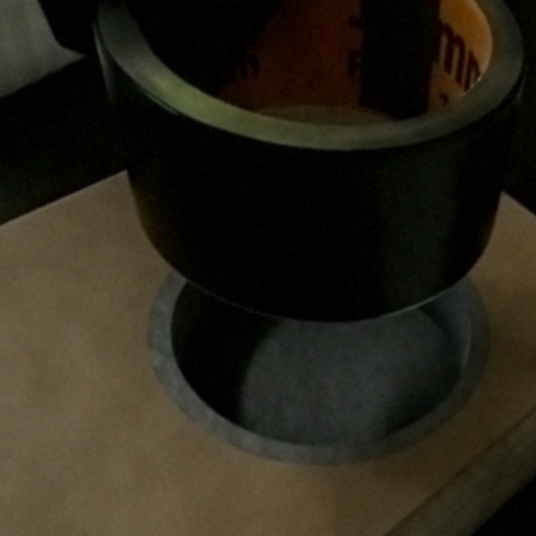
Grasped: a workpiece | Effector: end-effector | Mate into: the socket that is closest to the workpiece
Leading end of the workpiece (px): [324, 192]
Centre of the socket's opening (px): [326, 322]
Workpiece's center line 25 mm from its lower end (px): [326, 23]
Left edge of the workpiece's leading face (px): [136, 182]
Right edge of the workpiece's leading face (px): [494, 202]
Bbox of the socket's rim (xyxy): [170, 222, 470, 445]
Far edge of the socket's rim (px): [326, 219]
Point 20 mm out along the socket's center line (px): [326, 236]
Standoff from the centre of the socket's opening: 32 mm
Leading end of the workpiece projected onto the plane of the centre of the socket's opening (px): [324, 339]
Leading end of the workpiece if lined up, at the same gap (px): [326, 173]
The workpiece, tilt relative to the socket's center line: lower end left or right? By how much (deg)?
Left, 1°
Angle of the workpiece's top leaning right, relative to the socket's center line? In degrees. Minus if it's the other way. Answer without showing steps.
1
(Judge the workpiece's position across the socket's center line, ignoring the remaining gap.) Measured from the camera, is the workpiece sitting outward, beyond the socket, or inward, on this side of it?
Inward
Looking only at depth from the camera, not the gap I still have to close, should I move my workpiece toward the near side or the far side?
Toward the far side.
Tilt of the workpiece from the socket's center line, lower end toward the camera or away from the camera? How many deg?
0°
